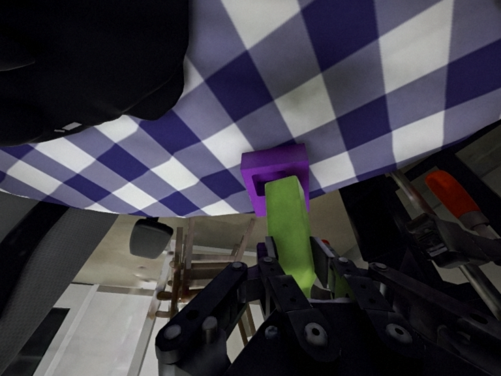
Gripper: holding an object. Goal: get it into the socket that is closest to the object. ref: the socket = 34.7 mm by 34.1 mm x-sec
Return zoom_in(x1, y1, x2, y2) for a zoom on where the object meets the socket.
zoom_in(190, 100, 400, 310)
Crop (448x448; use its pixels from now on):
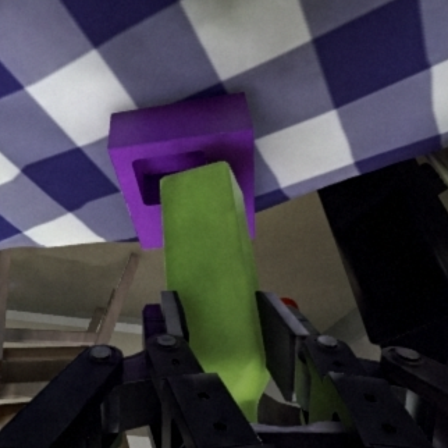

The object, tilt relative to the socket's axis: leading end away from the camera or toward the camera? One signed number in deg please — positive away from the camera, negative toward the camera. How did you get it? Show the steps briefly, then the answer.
If it were straight, the object would be seen about 47° from end-on
It's seen about 59° from end-on
Its rear end leans 59 - 47 = 12° away from the camera, so its leading end points toward the camera
Final answer: -12

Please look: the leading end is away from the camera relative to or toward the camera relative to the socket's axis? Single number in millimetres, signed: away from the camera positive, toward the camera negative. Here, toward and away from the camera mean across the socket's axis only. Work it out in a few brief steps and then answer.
Leading end at [201, 183], socket at [172, 180]
Gap along the axis ≈ 6.7 mm
Pushed straight in, it lands at [200, 173]
Its miss has a component of 4.6 px toward the camera
Scale that way ≈ 1.43 px/mm
Offset = 4.6 / 1.43 = 3.2 mm
Final answer: -3.2

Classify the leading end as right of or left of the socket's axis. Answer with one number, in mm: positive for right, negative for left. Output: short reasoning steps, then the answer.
Leading end at [201, 183], socket at [172, 180]
Gap along the axis ≈ 6.7 mm
Pushed straight in, it lands at [200, 173]
Its miss has a component of 28.4 px right
Scale that way ≈ 2.08 px/mm
Offset = 28.4 / 2.08 = 13.7 mm
Final answer: 13.7

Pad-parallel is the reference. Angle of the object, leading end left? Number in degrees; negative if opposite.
1

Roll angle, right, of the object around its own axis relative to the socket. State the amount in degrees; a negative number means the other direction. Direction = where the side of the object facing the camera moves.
-13

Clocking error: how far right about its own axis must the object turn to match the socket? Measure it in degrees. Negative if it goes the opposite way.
13

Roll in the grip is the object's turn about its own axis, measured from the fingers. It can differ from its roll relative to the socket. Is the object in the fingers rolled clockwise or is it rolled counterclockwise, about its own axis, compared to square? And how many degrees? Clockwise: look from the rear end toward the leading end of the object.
Counterclockwise, 26°

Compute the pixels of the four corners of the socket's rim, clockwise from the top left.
[130, 160], [204, 149], [210, 198], [144, 206]

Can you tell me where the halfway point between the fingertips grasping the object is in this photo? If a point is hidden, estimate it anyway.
[214, 315]

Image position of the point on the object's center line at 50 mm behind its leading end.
[214, 287]

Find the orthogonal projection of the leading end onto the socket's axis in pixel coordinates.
[172, 190]

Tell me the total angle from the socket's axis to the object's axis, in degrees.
11°
